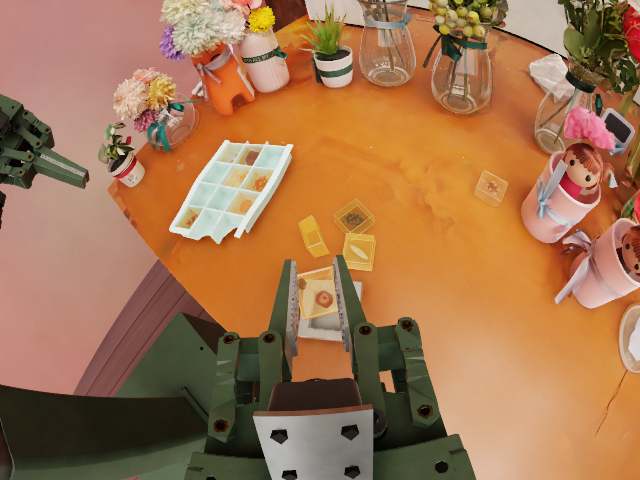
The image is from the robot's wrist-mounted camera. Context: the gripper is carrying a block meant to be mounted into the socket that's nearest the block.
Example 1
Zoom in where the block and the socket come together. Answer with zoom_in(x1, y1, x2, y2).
zoom_in(270, 240, 380, 350)
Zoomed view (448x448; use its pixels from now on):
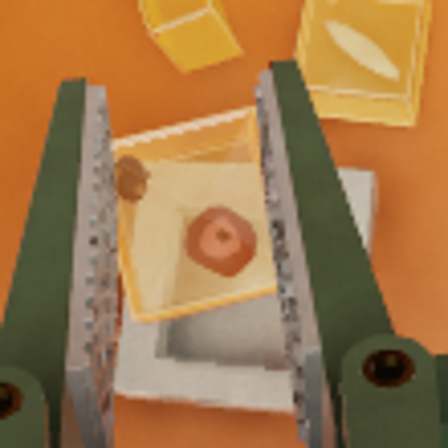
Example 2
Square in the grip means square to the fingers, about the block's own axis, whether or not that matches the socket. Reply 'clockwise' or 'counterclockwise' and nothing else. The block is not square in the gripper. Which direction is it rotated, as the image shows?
counterclockwise
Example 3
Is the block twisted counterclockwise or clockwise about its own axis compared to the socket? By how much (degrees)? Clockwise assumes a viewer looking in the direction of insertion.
counterclockwise, 20.3 degrees
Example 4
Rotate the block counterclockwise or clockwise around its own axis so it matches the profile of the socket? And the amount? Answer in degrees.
clockwise, 20.3 degrees
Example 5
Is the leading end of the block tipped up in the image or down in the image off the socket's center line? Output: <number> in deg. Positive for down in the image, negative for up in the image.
-1.9
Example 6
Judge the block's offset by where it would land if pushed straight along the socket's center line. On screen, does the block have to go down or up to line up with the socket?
Down
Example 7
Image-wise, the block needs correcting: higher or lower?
Lower
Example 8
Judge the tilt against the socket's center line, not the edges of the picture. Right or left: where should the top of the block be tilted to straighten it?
left
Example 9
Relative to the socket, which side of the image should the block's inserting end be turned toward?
Right
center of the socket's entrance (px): x=236, y=286
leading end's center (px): x=198, y=229
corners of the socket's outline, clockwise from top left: x=173, y=205, x=317, y=214, x=303, y=371, x=154, y=358
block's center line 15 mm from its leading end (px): x=195, y=211
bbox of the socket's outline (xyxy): [154, 205, 317, 371]
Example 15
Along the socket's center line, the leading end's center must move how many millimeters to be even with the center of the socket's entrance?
Hard to tell from nearly end-on: probably 26 to 51 mm. A side view would settle it.
